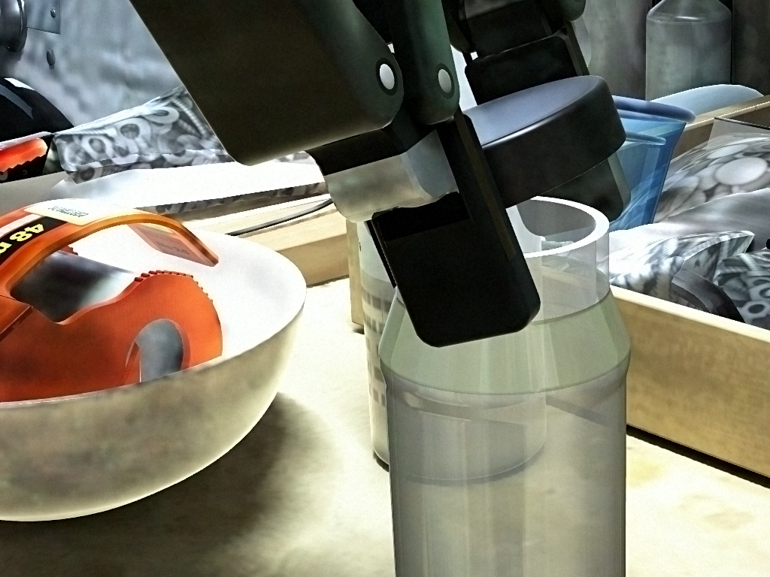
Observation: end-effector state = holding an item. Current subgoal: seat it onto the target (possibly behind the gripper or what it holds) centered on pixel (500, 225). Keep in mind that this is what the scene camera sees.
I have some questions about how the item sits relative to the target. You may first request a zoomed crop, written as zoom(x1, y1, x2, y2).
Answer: zoom(350, 0, 740, 390)
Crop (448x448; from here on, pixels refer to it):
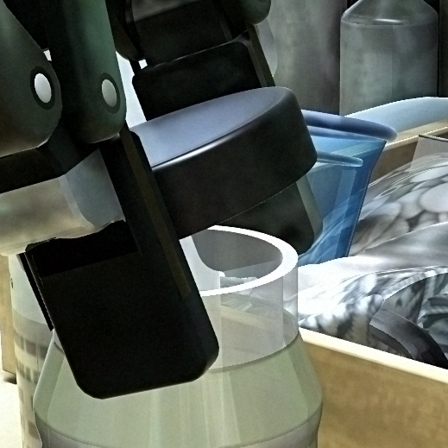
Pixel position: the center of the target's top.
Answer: [173, 258]
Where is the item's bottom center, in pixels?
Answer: [167, 211]
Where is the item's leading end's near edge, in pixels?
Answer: [164, 246]
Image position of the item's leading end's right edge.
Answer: [317, 155]
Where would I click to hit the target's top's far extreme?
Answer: [171, 224]
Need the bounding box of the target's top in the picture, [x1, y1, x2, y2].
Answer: [49, 224, 297, 298]
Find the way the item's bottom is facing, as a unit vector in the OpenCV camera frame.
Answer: [0.36, 0.91, 0.22]
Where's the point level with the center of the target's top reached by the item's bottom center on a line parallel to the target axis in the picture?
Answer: [169, 267]
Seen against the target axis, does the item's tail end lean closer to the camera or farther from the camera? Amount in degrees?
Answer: 4.6° farther
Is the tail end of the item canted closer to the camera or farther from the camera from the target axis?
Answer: Farther
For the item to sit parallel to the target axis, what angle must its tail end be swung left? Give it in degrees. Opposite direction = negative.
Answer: -18.9
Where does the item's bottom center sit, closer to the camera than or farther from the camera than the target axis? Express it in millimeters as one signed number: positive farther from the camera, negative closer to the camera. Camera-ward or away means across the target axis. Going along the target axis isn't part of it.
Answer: -5
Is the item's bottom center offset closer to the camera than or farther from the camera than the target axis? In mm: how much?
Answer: 5 mm closer
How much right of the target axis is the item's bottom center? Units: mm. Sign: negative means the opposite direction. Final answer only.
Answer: -1
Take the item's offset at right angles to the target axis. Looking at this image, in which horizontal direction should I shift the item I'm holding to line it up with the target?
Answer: To the right.
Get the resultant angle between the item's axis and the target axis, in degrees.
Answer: 19.4
